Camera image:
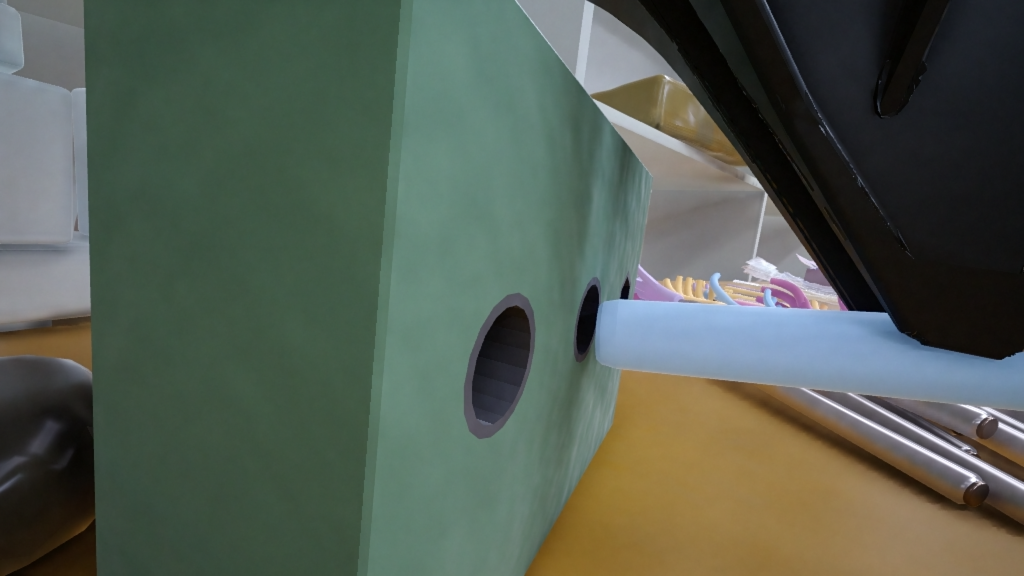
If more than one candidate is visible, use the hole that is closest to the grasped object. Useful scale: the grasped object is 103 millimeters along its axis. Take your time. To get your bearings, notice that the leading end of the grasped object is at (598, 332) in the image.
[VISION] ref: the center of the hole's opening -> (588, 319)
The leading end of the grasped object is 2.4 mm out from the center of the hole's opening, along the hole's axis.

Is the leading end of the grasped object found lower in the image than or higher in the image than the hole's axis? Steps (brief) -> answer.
Leading end at (598, 332), hole at (588, 319)
Gap along the axis ≈ 2.4 mm
Pushed straight in, it lands at (586, 329)
Its miss has a component of 10.1 px toward the bottom of the picture
Scale that way ≈ 5.22 px/mm
Offset = 10.1 / 5.22 = 1.9 mm
Answer: Lower
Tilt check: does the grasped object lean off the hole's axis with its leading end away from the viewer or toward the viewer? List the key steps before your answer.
If it were straight, the grasped object would be seen about 78° from end-on
It's seen about 84° from end-on
Its back end leans 84 - 78 = 6° away from the viewer, so its leading end points toward the viewer
Answer: Toward
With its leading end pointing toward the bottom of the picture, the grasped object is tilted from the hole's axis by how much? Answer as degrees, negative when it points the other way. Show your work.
Leading end at (598, 332)
50 mm back along its center line: (931, 358)
If it were straight, that would be at (951, 409)
The difference has a component of 47.3 px toward the top of the picture
At about 6.88 px/mm, that's 47.3 / 6.88 = 6.9 mm
Its back end leans asin(6.9 / 50) = 8° that way, so its leading end points toward the bottom of the picture
Answer: 8
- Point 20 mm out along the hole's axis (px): (701, 343)
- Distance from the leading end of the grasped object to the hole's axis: 1.9 mm
